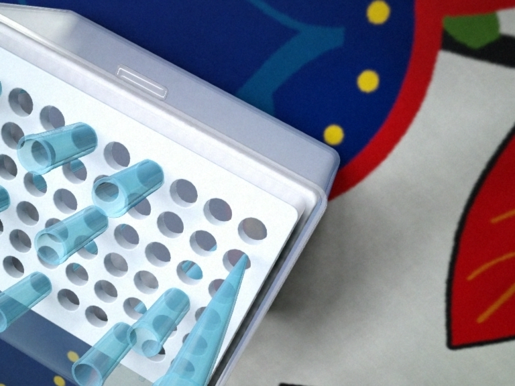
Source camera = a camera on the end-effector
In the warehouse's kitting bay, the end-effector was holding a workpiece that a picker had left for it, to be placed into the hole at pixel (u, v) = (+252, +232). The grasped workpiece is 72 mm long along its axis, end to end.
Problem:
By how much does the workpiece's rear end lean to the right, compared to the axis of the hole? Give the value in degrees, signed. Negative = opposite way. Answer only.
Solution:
5
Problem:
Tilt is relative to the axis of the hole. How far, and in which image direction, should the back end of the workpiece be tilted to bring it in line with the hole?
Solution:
5° to the left
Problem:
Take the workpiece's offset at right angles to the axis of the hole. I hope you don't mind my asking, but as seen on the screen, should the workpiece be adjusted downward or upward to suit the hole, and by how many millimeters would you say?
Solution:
Upward, 6.1 mm
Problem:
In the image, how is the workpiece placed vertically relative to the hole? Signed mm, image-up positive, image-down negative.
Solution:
-6.1 mm
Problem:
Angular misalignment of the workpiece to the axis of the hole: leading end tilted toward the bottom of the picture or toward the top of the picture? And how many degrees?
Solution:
down, 1 deg
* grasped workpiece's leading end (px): (245, 256)
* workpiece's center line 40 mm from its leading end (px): (200, 349)
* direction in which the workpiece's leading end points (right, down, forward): [0.18, -0.30, 0.94]
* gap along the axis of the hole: 2.4 mm
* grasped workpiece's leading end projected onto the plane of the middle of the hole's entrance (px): (248, 252)
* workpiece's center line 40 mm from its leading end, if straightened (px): (181, 350)
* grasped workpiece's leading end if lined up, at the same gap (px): (249, 235)
